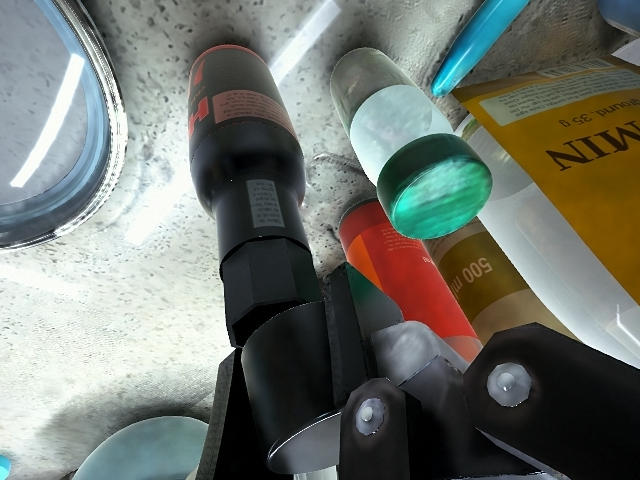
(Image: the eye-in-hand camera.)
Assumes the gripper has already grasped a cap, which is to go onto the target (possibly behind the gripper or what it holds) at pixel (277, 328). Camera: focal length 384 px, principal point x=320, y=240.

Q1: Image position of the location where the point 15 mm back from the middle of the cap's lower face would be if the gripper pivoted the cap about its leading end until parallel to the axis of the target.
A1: x=318, y=400
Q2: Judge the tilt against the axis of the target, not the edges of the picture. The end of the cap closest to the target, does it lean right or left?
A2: It leans left.
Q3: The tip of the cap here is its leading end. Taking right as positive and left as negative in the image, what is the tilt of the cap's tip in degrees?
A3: -5°
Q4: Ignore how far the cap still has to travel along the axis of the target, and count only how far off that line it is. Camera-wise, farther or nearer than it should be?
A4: Nearer
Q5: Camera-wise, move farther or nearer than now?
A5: Farther
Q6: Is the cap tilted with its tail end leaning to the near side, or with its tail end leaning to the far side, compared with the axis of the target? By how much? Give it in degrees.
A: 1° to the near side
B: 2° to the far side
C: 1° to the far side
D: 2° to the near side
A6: D
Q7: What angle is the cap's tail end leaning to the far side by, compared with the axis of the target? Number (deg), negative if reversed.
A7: -2
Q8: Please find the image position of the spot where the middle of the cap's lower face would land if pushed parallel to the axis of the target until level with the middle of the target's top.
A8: x=300, y=315
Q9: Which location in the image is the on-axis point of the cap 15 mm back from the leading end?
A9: x=323, y=397
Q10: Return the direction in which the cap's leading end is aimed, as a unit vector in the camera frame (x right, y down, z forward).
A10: [-0.30, -0.66, 0.69]
